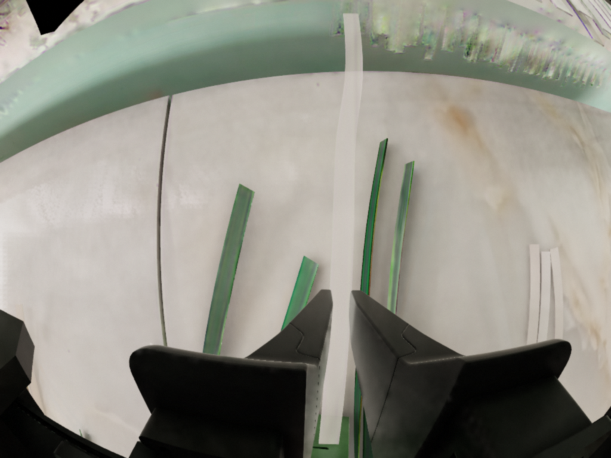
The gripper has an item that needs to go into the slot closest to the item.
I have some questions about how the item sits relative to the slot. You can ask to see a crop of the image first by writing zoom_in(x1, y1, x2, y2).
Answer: zoom_in(290, 358, 390, 458)
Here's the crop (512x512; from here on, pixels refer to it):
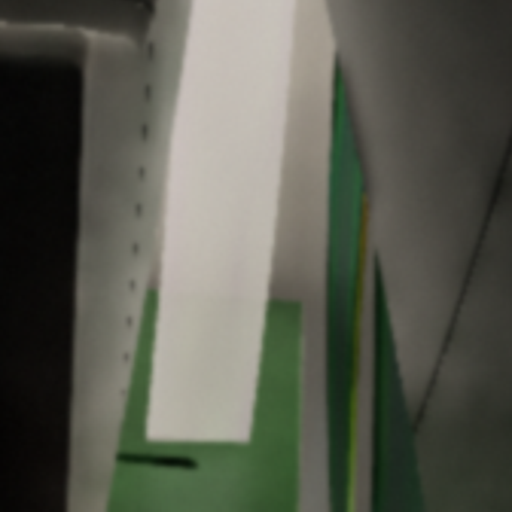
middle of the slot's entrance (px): (137, 458)
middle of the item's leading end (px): (197, 440)
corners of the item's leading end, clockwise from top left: (145, 436), (248, 440), (248, 444), (145, 440)
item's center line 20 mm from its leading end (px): (222, 255)
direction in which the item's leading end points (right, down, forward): [-0.08, 0.99, -0.13]
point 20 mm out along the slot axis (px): (157, 268)
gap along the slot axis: 1 mm
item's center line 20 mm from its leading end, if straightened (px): (219, 252)
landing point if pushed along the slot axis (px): (196, 447)
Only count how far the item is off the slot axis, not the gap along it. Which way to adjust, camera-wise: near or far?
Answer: Near.
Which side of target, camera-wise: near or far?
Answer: Far.
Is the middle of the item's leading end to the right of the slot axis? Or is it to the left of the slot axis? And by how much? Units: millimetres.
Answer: 5 mm right
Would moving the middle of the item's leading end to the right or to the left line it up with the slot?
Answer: left
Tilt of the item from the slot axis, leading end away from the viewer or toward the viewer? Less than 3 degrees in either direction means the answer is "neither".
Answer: neither
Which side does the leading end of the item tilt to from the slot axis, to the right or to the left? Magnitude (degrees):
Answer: 1 degree left
